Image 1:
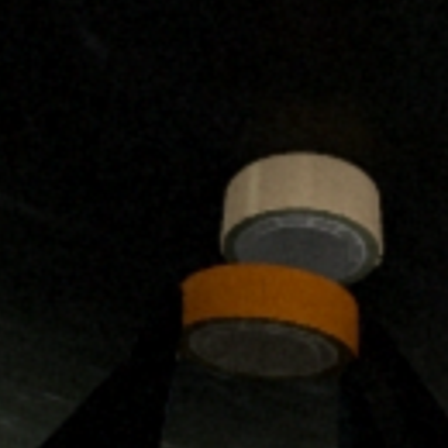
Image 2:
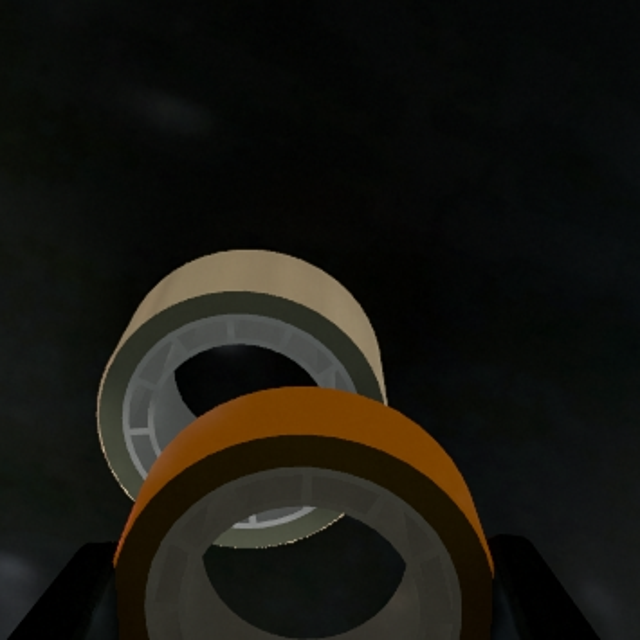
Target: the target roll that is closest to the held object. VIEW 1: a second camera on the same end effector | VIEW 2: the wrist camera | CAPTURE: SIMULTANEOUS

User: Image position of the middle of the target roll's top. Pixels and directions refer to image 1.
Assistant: x=299, y=253

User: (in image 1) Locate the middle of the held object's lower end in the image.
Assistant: x=265, y=303

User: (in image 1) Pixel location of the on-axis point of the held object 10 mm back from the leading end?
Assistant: x=262, y=342

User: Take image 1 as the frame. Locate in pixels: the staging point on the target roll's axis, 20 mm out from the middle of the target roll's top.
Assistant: x=297, y=320

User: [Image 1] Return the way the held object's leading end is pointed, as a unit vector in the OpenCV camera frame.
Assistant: [0.14, -0.85, 0.51]

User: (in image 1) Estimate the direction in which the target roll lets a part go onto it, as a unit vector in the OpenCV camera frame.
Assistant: [0.13, -0.81, 0.58]

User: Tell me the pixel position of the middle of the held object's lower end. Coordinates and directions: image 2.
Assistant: x=304, y=548

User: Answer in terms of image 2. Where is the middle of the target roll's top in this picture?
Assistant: x=241, y=425

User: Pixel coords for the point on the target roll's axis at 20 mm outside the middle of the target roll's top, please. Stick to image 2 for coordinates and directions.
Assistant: x=226, y=510

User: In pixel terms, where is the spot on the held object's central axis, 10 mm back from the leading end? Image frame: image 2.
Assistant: x=302, y=600

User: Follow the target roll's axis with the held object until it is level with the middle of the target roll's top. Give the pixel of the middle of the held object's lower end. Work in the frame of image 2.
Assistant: x=307, y=459

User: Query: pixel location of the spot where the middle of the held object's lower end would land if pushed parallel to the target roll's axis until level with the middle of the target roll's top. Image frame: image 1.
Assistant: x=269, y=236

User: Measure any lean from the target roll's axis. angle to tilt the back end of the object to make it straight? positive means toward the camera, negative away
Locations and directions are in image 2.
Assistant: -5°

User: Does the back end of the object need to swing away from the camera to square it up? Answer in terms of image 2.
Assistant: Yes

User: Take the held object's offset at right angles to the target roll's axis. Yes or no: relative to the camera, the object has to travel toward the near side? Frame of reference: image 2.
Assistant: Yes

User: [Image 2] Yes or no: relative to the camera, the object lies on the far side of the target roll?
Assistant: Yes

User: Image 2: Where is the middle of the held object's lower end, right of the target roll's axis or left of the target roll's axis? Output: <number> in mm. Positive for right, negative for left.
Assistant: 9.8

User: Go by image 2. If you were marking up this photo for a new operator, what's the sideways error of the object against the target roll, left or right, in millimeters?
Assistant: Right, 9.8 mm

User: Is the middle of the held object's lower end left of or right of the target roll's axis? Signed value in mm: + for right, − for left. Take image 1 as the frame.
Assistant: -7.9

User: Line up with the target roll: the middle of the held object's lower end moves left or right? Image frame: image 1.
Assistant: right
